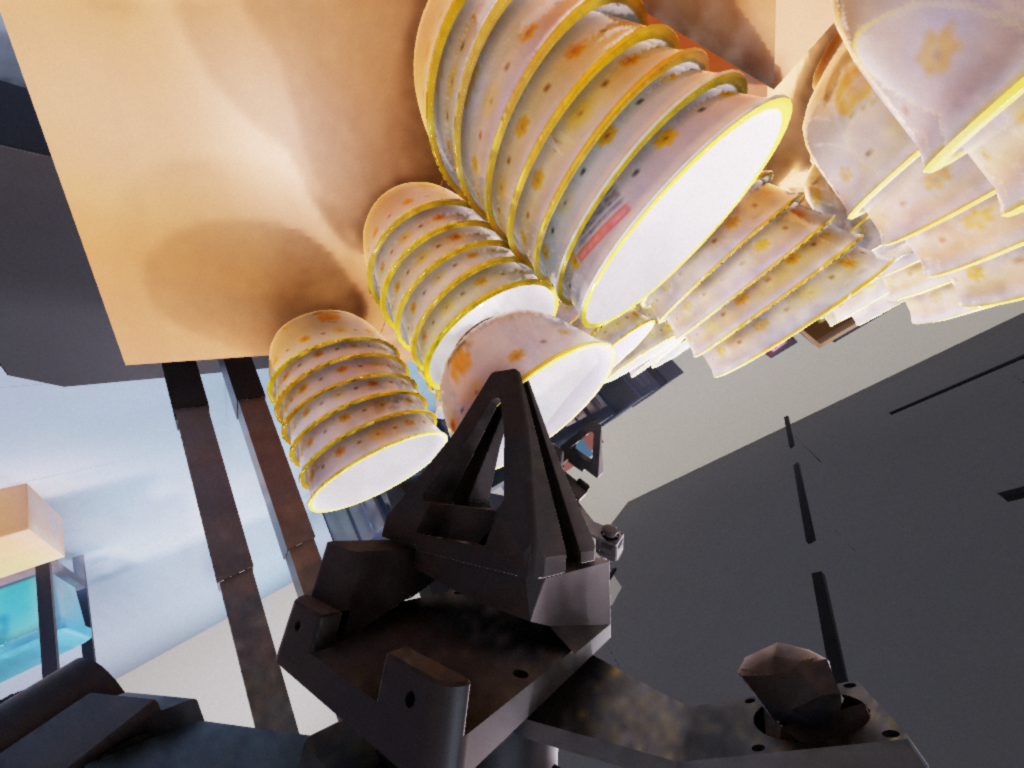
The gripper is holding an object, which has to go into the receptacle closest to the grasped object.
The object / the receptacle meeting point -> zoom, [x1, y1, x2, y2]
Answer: [290, 220, 600, 530]
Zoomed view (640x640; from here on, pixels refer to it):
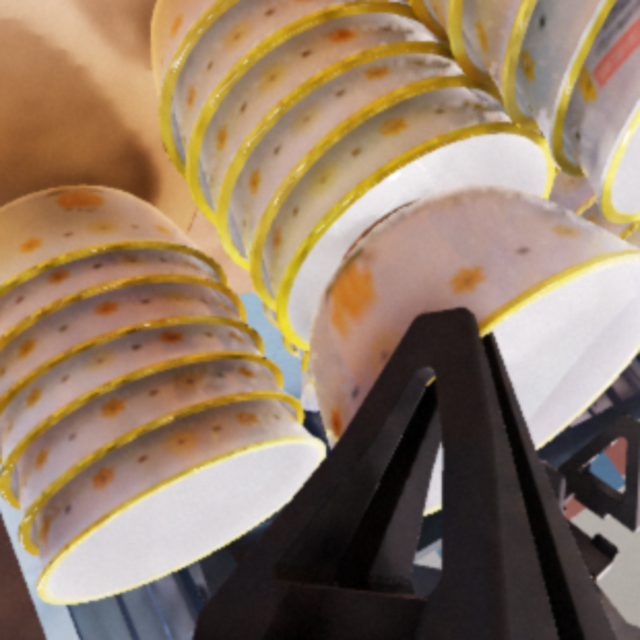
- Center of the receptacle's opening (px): (426, 253)
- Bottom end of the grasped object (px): (407, 264)
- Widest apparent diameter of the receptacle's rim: 305 px
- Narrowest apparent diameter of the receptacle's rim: 136 px
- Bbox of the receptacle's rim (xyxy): [288, 134, 548, 344]
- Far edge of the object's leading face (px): (433, 299)
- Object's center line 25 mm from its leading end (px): (446, 314)
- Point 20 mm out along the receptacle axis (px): (455, 294)
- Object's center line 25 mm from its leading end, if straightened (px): (445, 320)
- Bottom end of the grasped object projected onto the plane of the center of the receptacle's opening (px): (398, 251)
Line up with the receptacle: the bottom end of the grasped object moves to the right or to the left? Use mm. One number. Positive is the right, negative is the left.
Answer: 7.9
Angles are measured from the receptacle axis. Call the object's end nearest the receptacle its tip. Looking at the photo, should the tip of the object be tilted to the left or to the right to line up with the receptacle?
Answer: To the right.
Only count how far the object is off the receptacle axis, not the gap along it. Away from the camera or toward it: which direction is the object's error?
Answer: Toward the camera.
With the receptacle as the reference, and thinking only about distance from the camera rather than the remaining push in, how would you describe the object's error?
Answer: Closer to the camera than the target
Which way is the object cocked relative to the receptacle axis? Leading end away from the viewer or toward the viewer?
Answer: Away
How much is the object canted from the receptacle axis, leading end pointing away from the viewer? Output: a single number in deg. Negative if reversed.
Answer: 8
